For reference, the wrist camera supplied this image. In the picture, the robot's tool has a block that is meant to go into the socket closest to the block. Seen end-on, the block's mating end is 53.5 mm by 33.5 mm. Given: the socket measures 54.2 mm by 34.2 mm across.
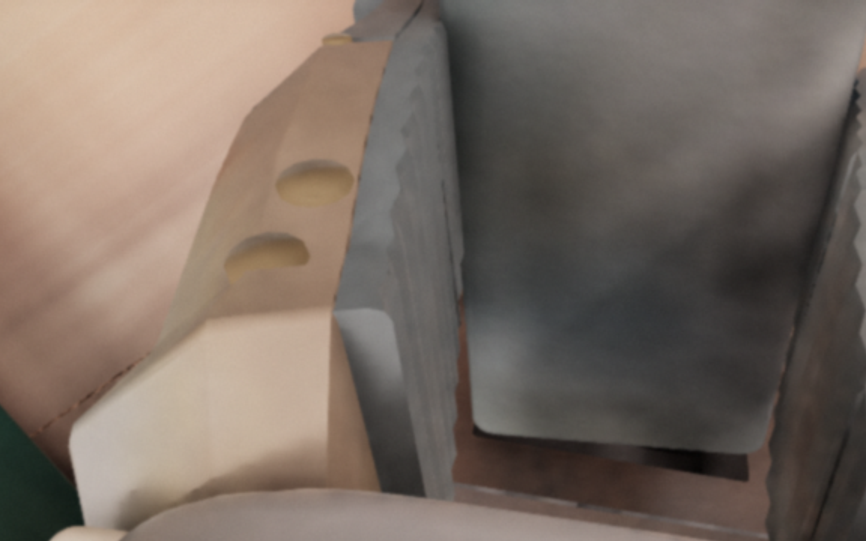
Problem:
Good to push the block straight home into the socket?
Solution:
Not yet. Tilt the block's back end 8° to the right and 7° further from the camera, pivoting on its leading end. Move the block 3.1 mm further from the camera. Then slide it straight in.
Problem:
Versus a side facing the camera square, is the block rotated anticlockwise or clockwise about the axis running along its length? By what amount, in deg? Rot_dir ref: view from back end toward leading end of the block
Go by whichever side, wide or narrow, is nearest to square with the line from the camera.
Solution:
Anticlockwise, 1°
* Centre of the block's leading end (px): [620, 382]
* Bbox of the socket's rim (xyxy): [470, 324, 750, 482]
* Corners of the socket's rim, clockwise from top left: [490, 324], [736, 367], [750, 482], [470, 435]
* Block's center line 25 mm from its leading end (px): [628, 286]
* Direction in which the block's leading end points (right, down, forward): [-0.01, 0.70, 0.72]
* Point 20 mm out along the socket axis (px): [635, 322]
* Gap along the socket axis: 7.4 mm
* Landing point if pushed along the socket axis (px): [612, 409]
